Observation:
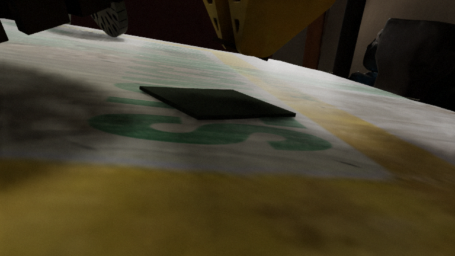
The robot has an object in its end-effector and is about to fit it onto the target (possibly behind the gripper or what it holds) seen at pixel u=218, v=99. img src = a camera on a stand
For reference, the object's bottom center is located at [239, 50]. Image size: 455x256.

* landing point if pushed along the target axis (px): [230, 101]
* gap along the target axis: 24.1 mm

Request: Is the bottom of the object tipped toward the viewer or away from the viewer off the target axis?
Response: toward

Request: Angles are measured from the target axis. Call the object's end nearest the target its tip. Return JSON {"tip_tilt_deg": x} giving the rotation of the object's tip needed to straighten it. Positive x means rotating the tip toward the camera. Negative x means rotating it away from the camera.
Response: {"tip_tilt_deg": -2.3}

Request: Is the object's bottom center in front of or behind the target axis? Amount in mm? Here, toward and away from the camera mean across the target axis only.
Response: Unclear from this view: probably between 6.0 mm in front and 4.0 mm behind. A closer look or another angle would help.

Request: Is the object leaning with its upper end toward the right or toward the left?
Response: Its upper end is leaning toward the right.

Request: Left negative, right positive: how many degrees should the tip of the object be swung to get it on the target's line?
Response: 10.2°
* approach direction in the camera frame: [-0.17, 0.94, 0.30]

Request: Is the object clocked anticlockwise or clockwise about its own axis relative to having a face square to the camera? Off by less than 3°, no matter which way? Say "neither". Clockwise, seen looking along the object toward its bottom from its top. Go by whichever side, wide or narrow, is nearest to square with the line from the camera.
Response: anticlockwise
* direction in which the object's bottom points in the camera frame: [-0.35, 0.90, 0.25]
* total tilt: 10.4°
